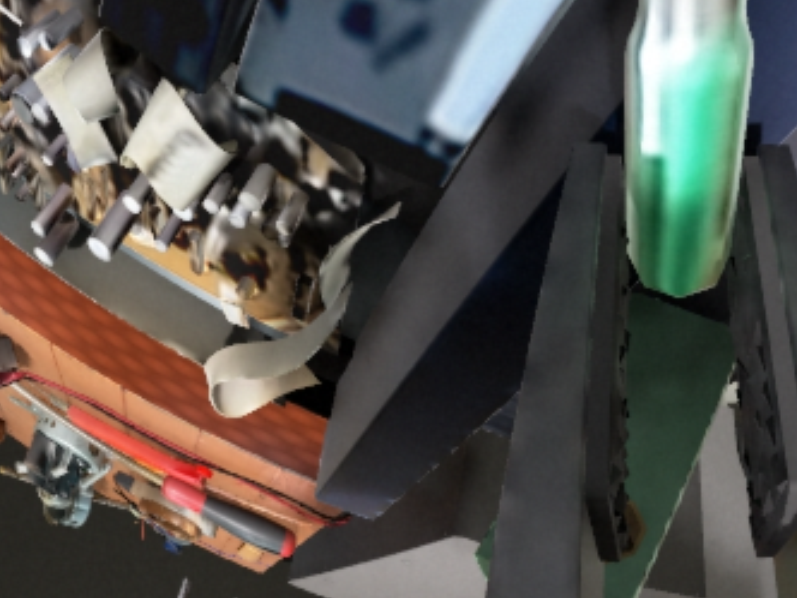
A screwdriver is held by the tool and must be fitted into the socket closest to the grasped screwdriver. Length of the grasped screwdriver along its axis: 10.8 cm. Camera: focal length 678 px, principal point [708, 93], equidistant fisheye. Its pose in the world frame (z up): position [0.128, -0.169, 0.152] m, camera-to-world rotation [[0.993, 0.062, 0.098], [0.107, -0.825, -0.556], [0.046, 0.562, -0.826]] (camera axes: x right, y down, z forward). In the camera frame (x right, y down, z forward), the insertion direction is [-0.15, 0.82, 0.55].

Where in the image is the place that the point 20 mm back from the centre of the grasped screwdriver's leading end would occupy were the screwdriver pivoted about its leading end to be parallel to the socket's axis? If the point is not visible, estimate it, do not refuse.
[698, 153]
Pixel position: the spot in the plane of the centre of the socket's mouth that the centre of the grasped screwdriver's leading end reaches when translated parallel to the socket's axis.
[628, 528]
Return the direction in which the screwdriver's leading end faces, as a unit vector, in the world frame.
[0.05, -1.00, -0.08]
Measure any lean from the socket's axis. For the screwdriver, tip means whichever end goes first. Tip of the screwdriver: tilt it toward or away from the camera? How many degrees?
Toward, 5°
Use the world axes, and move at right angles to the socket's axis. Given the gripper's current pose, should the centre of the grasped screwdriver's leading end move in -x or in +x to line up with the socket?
-x
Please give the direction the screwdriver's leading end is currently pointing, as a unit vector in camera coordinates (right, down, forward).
[-0.06, 0.78, 0.63]
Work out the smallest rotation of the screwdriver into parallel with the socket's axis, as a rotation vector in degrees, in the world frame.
[-5, 0, -5]
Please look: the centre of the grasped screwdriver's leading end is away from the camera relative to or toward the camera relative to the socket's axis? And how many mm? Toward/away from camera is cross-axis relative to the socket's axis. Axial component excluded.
0.5 mm away
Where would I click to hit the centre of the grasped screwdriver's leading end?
[678, 263]
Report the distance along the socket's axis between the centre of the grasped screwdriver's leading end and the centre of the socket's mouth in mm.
112.5 mm
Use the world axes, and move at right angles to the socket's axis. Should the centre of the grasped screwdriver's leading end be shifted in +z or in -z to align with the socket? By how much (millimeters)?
0.1 mm -z
